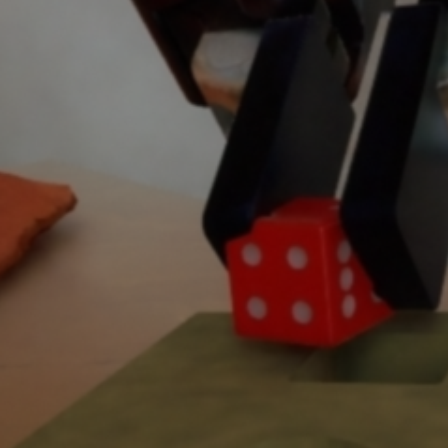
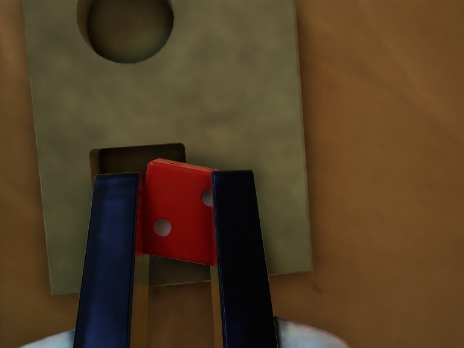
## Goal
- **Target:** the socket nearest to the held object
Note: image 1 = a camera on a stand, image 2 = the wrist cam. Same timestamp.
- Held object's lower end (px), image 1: [316, 326]
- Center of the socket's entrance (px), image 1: [382, 356]
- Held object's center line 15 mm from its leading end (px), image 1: [306, 213]
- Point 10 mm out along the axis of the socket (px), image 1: [375, 280]
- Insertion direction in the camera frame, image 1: [0.10, 0.98, 0.20]
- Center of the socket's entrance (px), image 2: [140, 192]
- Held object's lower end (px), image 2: [187, 203]
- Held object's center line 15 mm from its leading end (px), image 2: [186, 214]
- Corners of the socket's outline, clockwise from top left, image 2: [88, 149], [184, 142], [191, 235], [97, 243]
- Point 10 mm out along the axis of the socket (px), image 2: [134, 197]
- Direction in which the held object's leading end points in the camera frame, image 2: [-0.08, -0.06, 0.99]
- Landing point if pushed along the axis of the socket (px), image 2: [187, 201]
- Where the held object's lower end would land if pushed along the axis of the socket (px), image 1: [318, 349]
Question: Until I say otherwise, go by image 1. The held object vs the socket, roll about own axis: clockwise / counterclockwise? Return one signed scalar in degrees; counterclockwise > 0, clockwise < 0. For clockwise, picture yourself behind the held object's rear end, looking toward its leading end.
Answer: -16
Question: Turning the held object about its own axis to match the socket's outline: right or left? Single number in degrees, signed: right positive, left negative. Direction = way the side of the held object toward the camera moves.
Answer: 16
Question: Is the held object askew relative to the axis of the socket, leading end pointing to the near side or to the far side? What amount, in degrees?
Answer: Near side, 1 degree
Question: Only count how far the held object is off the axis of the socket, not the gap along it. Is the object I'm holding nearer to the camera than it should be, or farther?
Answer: It's farther than it should be.
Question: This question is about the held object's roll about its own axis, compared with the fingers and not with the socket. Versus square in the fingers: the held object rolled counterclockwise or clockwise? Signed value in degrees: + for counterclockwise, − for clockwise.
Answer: -12
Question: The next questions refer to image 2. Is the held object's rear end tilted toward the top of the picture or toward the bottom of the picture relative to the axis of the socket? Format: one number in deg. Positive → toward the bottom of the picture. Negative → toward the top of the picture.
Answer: 1
